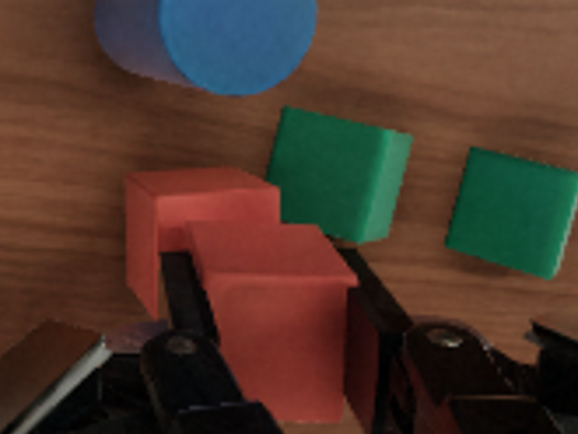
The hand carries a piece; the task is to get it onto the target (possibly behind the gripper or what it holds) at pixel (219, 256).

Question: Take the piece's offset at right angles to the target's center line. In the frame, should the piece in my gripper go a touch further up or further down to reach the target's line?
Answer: up
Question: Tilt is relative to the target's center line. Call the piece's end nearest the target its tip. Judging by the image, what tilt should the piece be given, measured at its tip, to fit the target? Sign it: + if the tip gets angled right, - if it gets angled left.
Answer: -11°
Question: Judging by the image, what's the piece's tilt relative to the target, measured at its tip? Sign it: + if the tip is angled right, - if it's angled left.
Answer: 11°
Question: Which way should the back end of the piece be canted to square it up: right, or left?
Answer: It should be canted right.
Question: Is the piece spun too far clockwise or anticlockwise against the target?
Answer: clockwise
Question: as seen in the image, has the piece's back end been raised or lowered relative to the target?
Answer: it's been lowered.
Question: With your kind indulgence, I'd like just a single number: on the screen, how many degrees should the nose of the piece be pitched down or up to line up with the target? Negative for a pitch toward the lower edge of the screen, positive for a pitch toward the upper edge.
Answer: -5°
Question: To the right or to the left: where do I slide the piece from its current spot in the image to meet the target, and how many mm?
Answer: To the left, 4.0 mm
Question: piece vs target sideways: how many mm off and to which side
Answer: 4.0 mm, right
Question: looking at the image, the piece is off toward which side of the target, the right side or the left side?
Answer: the right side
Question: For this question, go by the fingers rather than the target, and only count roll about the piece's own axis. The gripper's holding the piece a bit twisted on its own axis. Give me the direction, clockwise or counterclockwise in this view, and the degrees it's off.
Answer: Clockwise, 4°
